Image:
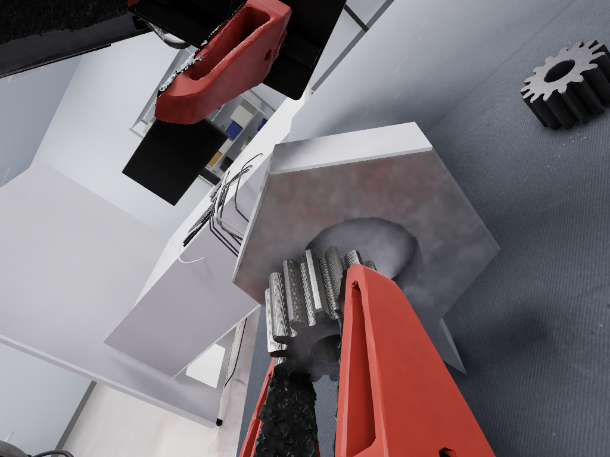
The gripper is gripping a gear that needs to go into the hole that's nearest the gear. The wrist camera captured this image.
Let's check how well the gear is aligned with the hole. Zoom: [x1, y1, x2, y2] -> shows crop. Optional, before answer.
[190, 107, 540, 457]
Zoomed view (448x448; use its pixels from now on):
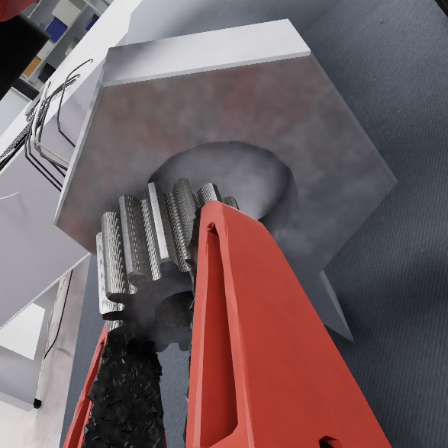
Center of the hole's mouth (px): (219, 204)
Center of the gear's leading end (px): (169, 231)
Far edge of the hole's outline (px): (222, 258)
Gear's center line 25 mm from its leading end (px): (185, 307)
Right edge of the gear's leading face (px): (241, 217)
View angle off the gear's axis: 50°
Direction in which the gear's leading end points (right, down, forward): [-0.12, -0.63, 0.77]
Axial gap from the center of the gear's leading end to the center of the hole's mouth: 4.0 mm
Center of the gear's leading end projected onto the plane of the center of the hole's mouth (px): (169, 221)
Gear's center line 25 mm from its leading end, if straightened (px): (172, 303)
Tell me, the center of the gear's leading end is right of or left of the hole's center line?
Left
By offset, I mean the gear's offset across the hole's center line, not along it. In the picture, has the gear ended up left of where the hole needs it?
Yes
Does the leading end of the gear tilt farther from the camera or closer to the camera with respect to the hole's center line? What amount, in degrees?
Closer, 6°
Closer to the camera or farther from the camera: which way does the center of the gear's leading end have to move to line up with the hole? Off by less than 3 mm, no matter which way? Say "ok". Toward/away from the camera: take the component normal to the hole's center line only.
Closer
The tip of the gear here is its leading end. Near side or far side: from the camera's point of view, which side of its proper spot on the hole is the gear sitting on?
Far side
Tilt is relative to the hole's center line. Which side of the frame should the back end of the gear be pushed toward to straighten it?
Left
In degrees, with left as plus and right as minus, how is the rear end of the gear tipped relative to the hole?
-7°
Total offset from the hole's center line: 15.6 mm
